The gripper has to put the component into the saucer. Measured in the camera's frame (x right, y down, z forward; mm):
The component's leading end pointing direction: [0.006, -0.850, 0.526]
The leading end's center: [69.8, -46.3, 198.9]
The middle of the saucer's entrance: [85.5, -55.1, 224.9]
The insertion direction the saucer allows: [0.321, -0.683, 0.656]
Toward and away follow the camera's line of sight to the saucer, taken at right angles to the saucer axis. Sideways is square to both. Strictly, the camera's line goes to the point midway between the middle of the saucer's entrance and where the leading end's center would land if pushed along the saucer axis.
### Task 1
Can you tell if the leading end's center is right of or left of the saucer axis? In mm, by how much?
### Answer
left, 5.4 mm

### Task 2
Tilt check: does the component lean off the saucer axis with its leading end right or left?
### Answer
left

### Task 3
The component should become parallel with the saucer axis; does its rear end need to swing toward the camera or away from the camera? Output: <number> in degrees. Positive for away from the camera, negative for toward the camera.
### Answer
-15

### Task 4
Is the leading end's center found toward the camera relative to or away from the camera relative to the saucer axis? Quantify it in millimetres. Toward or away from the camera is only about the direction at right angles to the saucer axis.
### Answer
toward, 13.5 mm
